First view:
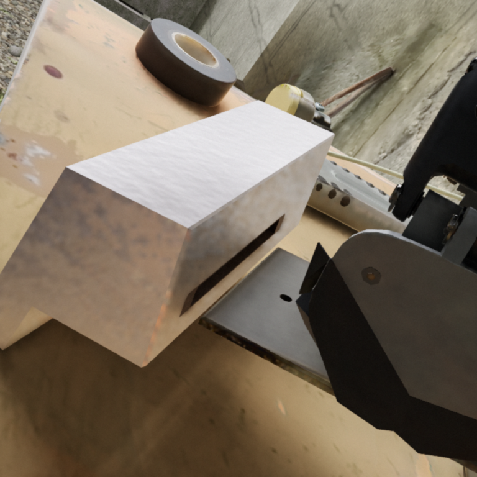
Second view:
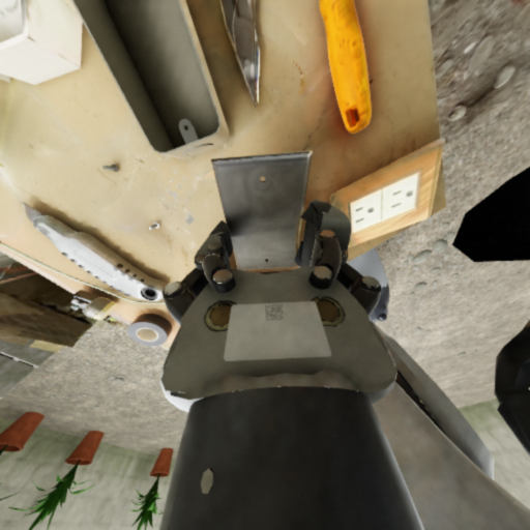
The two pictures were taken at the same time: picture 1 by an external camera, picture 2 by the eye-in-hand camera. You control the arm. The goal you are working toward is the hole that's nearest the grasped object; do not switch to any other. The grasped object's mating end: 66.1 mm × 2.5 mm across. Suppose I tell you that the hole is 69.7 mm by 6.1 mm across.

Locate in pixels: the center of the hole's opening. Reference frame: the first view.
(241, 256)

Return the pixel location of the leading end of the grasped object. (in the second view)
(266, 268)

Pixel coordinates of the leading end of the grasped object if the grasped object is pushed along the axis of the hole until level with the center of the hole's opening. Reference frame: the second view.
(266, 270)

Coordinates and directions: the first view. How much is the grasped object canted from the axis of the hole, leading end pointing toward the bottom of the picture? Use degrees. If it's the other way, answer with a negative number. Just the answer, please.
0

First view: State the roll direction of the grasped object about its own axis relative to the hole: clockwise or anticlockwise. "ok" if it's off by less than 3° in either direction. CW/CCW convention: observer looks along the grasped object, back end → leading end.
ok

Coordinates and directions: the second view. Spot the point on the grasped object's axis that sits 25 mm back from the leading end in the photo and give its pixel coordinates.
(266, 252)

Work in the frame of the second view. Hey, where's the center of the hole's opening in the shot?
(264, 274)

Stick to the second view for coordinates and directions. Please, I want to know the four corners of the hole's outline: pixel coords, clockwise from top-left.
(234, 274), (294, 270), (295, 274), (234, 278)

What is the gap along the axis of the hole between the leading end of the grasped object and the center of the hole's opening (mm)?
3.8 mm

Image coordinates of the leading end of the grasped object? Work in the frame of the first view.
(242, 279)

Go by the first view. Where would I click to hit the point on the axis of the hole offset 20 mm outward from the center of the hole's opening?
(298, 285)

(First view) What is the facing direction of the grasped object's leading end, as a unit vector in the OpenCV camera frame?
[-0.87, -0.44, 0.23]

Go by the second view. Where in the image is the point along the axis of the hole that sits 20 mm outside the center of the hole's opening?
(263, 262)

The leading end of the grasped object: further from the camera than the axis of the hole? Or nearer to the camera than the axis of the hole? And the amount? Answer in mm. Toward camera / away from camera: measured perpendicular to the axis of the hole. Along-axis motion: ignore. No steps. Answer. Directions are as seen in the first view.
nearer, 0.2 mm

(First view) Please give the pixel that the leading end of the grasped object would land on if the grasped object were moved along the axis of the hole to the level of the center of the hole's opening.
(232, 274)

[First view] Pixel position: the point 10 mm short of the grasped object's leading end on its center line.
(271, 294)

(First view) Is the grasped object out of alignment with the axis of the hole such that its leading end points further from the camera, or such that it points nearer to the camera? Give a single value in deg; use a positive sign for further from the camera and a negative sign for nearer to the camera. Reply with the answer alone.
0
